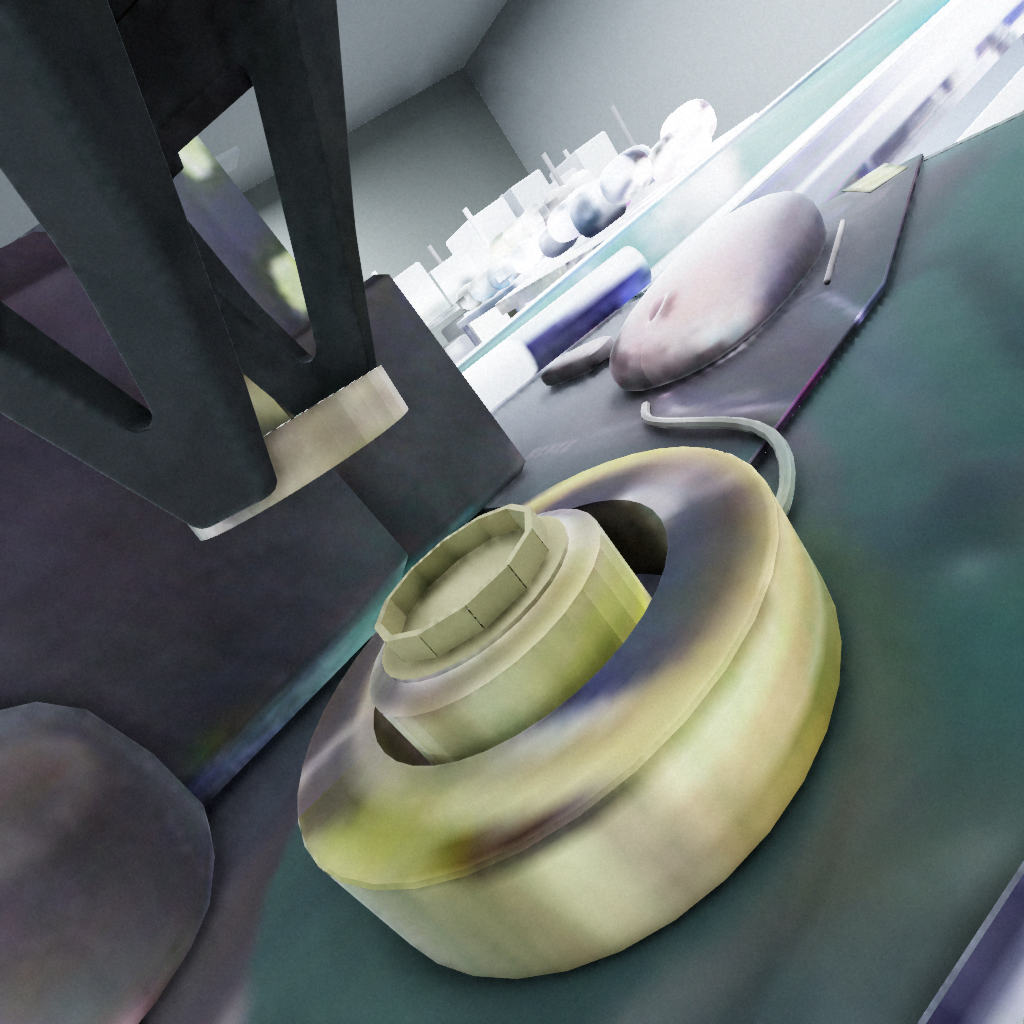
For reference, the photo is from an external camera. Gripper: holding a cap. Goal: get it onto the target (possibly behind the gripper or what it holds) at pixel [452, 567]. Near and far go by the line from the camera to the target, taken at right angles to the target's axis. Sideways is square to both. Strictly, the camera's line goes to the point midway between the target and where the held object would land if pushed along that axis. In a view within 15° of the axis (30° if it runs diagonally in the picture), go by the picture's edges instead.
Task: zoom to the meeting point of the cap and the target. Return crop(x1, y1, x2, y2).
crop(160, 320, 650, 810)
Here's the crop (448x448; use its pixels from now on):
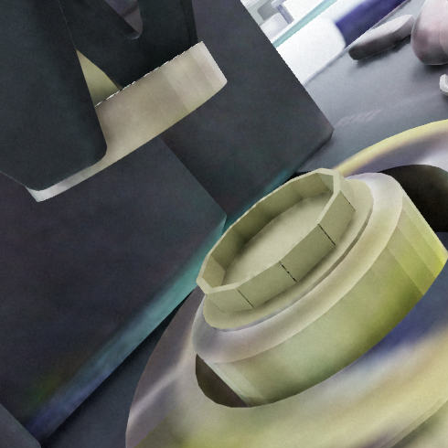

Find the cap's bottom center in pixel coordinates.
(135, 137)

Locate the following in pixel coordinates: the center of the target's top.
(267, 226)

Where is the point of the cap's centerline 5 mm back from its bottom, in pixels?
(118, 114)

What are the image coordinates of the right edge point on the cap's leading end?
(225, 80)

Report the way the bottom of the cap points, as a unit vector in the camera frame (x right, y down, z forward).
[0.49, 0.81, 0.30]

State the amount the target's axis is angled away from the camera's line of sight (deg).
71°

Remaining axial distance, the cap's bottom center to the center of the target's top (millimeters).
28 mm

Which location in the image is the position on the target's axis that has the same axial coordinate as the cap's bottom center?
(171, 112)

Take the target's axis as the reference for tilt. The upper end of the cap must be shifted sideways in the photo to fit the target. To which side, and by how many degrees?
Left, 6°

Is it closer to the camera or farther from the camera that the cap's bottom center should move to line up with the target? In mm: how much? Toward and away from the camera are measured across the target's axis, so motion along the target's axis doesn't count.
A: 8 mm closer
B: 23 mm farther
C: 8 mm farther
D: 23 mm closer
A

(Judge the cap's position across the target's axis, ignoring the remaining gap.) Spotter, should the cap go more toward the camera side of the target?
Yes
